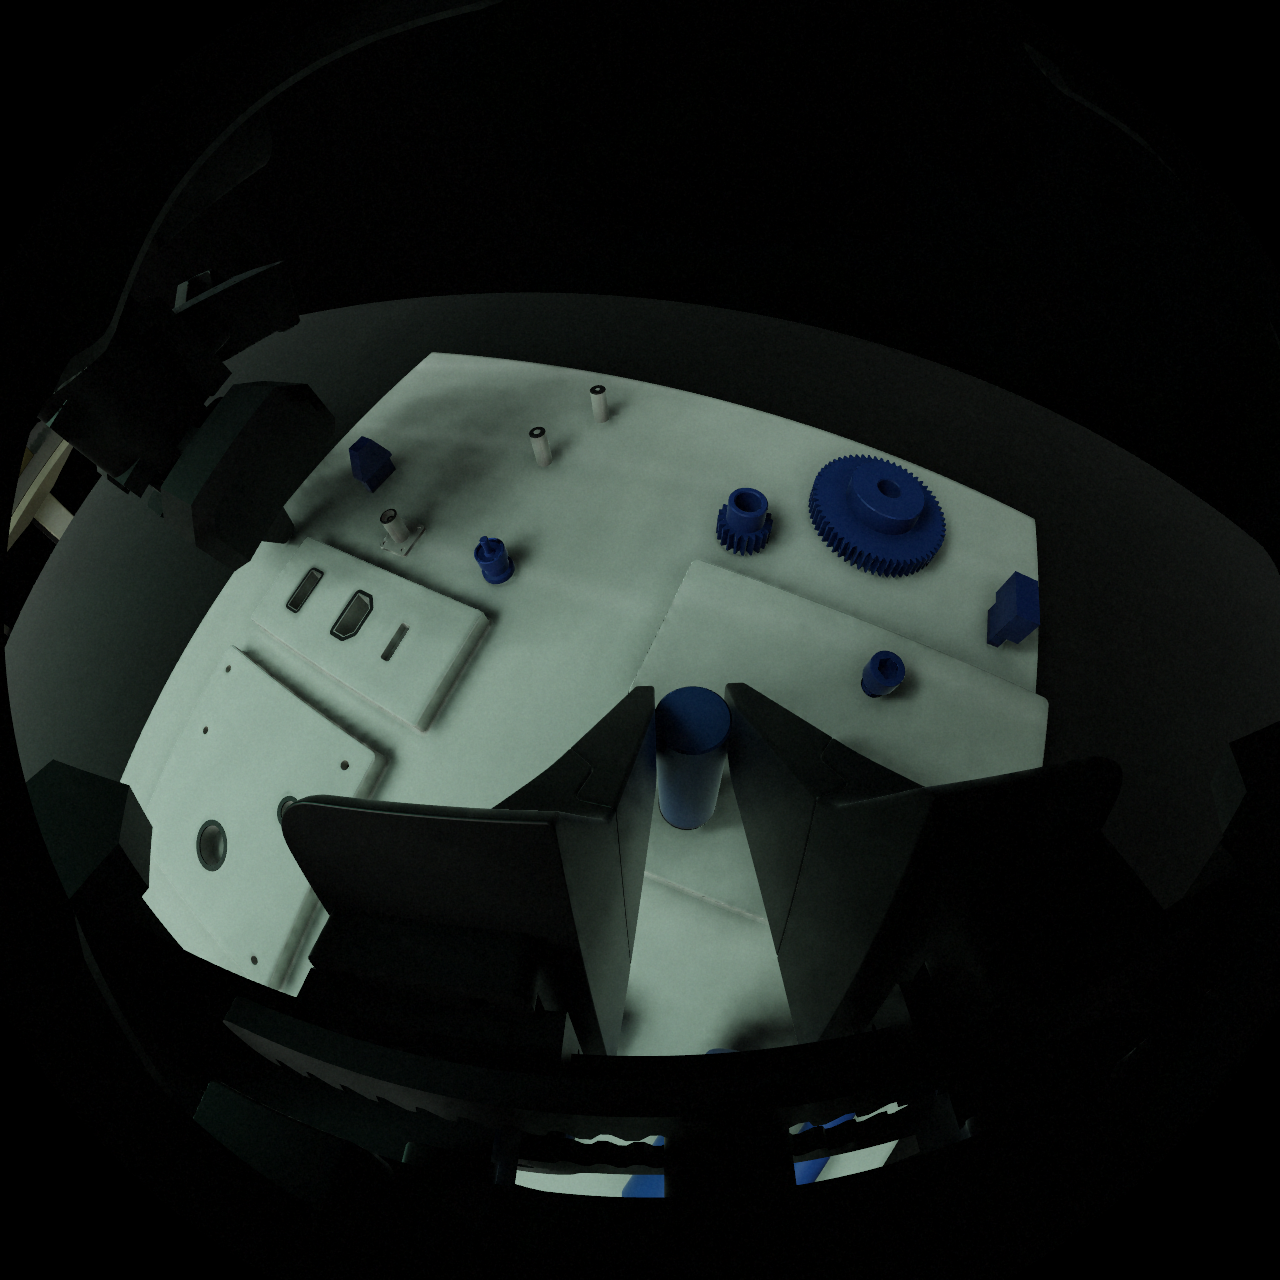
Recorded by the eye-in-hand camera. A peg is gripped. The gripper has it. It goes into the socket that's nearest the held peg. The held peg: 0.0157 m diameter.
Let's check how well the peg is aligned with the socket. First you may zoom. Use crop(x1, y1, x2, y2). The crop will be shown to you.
crop(600, 680, 790, 870)
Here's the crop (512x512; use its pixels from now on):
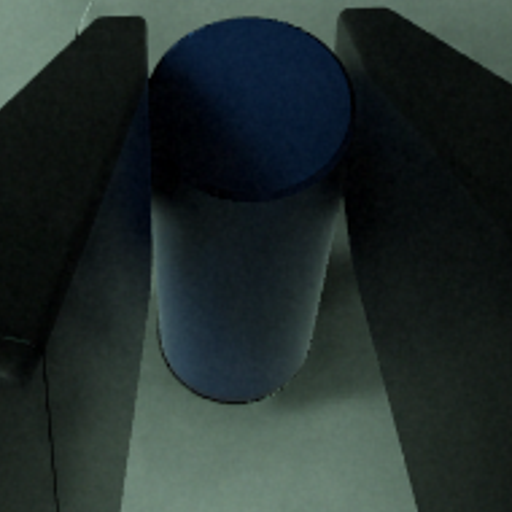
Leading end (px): [235, 332]
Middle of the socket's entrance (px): [235, 328]
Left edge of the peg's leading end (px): [160, 334]
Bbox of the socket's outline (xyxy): [158, 254, 311, 403]
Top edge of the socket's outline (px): [233, 253]
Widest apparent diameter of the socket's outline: 153 px
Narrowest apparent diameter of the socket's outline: 147 px
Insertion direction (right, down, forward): [0.05, 0.44, 0.90]
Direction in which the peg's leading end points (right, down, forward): [0.06, 0.62, 0.78]
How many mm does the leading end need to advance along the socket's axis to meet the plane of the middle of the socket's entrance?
Unclear from nearly end-on: about 1 to 17 mm. A look from the side would settle it.
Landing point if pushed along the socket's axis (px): [233, 341]
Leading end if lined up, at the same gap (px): [237, 318]
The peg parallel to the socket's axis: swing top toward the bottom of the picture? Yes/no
Yes
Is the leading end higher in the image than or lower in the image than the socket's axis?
Lower
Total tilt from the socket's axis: 12°
